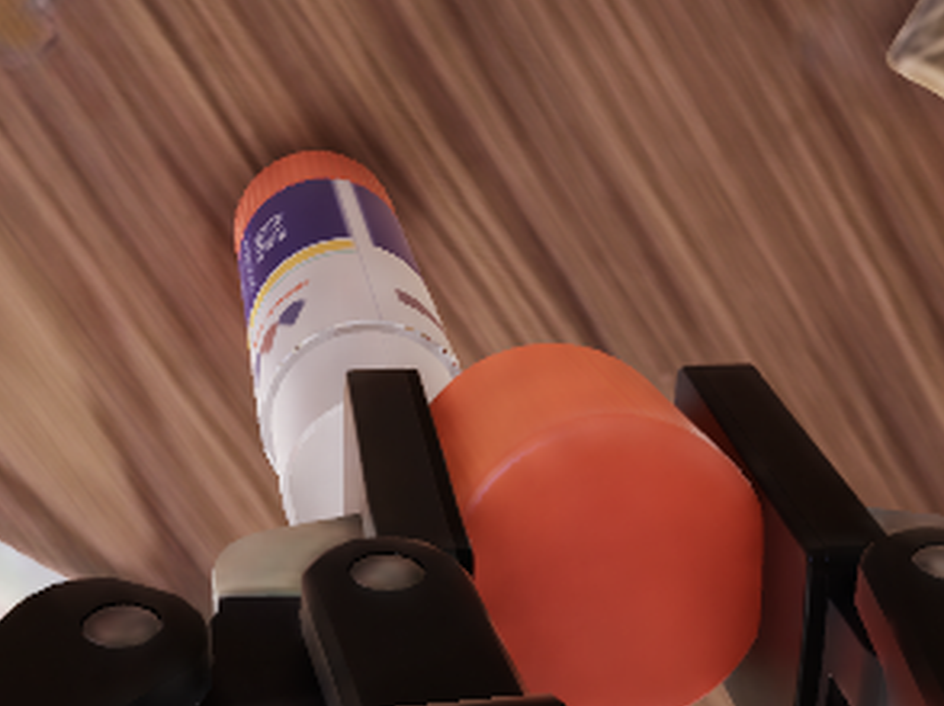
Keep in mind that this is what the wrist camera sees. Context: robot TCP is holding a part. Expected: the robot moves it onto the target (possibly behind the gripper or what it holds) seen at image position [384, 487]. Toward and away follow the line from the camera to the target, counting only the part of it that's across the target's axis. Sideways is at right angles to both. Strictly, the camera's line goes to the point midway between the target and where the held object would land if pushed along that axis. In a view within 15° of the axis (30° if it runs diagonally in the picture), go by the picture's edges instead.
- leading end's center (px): (544, 483)
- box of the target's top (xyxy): [281, 393, 486, 577]
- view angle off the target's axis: 27°
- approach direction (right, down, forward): [-0.02, -0.34, 0.94]
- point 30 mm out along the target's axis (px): (420, 620)
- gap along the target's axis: 37.8 mm
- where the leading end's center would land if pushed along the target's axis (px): (476, 334)

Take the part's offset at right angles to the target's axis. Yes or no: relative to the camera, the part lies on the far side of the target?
No

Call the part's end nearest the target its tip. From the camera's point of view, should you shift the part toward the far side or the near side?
The far side

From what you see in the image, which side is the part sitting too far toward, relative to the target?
The right

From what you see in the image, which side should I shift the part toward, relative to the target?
The left

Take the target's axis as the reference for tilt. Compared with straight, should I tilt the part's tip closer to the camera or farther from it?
Closer to the camera.

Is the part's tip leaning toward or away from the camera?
It's leaning away from the camera.
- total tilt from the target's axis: 9°
